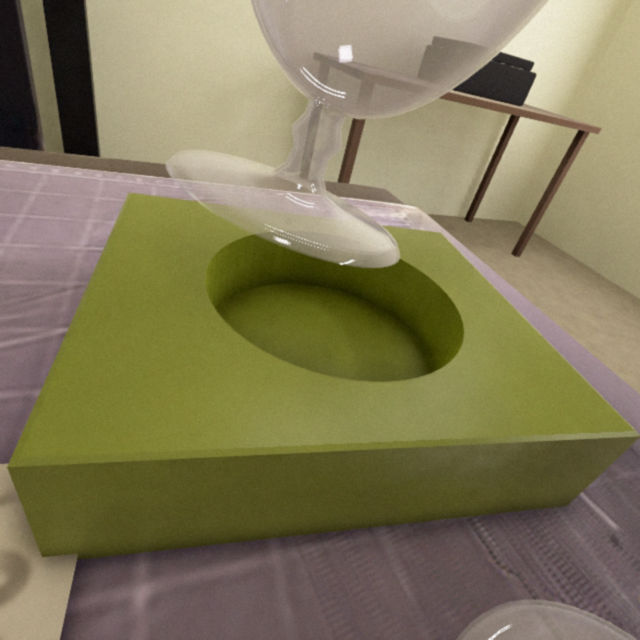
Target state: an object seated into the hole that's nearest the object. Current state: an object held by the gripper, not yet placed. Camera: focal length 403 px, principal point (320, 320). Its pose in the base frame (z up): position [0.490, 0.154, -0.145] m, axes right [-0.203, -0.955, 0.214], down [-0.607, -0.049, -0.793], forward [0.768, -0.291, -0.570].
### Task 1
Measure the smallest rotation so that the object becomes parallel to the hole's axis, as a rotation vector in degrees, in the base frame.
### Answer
[-11, -4, 0]
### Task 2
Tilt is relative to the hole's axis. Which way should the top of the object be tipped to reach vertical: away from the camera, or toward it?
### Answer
toward
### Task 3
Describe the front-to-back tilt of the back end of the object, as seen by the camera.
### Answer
Leaning away from the camera
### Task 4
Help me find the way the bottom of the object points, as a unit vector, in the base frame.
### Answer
[-0.06, 0.19, -0.98]
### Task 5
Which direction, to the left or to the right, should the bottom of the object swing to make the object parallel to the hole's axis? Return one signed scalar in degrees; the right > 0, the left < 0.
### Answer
9
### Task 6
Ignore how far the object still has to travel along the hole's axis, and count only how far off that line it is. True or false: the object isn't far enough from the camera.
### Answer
False
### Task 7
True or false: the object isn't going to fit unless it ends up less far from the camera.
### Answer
True
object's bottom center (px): (290, 207)
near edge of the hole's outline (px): (330, 376)
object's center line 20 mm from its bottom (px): (317, 134)
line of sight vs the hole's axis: 60°
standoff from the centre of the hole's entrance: 16 mm
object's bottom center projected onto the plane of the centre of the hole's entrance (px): (281, 256)
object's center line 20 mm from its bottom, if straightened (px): (304, 131)
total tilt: 12°
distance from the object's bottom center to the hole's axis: 21 mm
